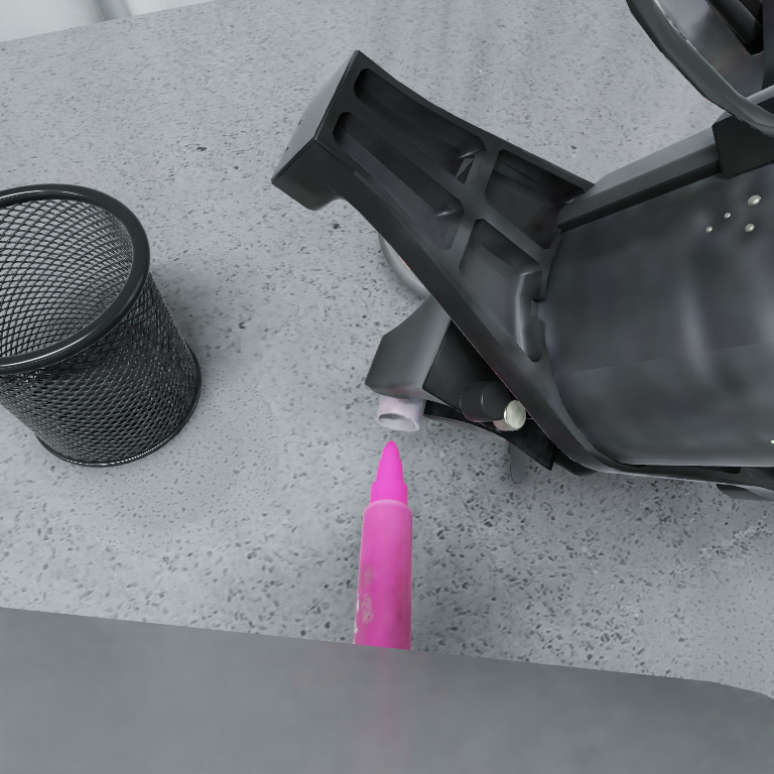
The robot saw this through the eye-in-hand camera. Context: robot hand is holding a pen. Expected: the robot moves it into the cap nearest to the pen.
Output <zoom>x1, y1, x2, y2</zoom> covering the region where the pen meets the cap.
<zoom>310, 400, 460, 550</zoom>
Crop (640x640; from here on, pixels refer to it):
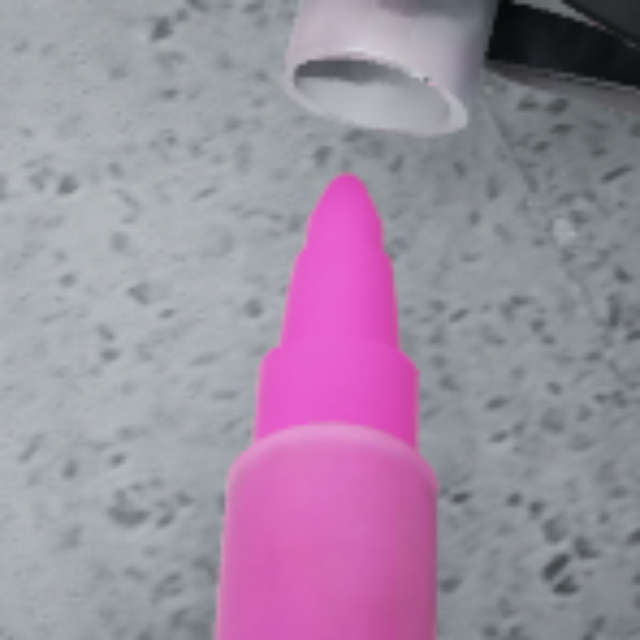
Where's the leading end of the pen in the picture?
x=347, y=176
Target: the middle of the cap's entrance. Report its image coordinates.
x=371, y=94
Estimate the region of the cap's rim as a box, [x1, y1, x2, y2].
[292, 57, 450, 130]
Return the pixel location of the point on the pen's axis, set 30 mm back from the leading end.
x=331, y=538
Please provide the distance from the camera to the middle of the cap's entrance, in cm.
19.6 cm
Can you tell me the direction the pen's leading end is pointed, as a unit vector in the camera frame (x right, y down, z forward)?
[0.04, -0.78, 0.62]
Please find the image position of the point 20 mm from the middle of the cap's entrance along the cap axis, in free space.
x=309, y=336
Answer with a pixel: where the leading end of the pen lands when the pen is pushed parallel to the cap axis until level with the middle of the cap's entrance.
x=365, y=105
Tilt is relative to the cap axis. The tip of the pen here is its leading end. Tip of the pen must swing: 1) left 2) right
2
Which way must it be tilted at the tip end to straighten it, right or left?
right
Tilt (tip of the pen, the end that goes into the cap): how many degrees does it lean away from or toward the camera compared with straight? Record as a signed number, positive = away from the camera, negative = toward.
12.7°
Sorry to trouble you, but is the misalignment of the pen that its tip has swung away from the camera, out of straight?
Yes
